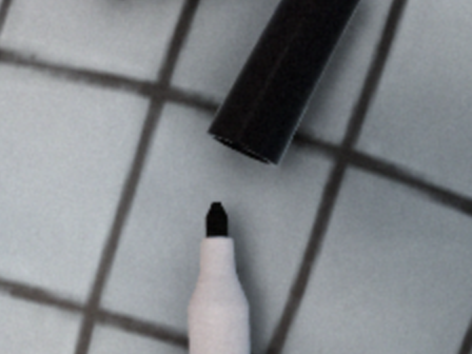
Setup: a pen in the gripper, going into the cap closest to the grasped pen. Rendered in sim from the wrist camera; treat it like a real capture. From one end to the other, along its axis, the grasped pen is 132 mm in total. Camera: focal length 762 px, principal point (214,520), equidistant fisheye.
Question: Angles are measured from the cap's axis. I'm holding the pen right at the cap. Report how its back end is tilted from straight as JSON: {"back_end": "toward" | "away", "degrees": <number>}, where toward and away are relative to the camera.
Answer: {"back_end": "toward", "degrees": 9}
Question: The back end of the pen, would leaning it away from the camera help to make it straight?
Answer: Yes
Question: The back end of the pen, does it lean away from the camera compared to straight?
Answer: No
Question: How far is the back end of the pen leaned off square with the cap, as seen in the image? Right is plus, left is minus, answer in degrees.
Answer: 27°
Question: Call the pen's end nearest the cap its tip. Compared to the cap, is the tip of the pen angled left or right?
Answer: Left.
